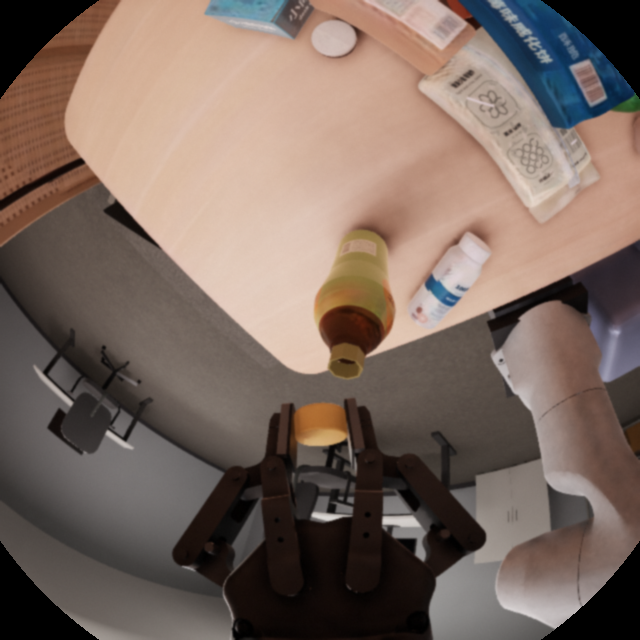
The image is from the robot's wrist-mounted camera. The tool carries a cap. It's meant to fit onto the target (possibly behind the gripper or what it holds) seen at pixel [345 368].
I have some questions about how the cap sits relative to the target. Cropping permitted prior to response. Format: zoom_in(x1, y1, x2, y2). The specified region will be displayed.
zoom_in(240, 290, 410, 460)
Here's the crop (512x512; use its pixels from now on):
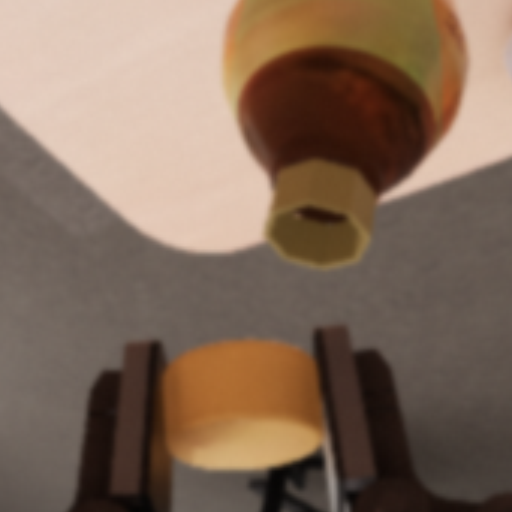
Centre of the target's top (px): [316, 237]
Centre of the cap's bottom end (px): [240, 372]
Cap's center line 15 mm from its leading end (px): [245, 441]
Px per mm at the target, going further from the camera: 2.6
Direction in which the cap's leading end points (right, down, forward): [-0.06, -0.70, 0.71]
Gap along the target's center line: 40.1 mm
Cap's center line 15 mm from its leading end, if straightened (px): [224, 439]
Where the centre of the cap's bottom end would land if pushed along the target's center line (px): [275, 219]
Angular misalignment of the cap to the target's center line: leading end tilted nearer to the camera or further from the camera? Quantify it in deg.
Nearer, 1°
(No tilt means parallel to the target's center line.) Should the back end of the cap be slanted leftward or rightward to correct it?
It should be slanted leftward.
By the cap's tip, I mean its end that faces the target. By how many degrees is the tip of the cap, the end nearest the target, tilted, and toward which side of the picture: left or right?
15° to the left
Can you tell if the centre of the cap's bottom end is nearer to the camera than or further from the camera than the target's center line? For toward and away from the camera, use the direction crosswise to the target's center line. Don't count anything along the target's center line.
Nearer
